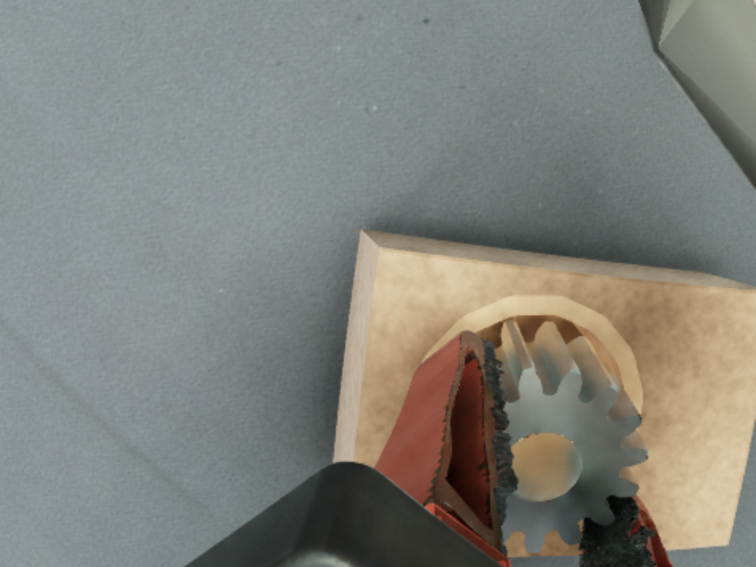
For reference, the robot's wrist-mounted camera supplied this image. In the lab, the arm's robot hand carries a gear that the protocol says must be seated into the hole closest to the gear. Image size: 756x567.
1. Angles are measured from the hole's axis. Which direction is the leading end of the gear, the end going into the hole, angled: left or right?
right

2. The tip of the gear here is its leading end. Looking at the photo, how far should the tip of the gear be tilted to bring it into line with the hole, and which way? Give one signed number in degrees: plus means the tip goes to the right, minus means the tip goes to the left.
-8.7°

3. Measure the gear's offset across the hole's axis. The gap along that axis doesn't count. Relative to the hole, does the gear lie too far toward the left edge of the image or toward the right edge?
It lies too far toward the left edge.

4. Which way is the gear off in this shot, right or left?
It's off to the left.

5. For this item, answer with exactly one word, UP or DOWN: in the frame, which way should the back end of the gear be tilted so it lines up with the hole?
UP

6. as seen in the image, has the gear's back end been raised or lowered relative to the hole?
it's been lowered.

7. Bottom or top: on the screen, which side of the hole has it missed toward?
top

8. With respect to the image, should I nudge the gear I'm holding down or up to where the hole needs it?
down

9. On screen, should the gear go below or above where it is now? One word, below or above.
below
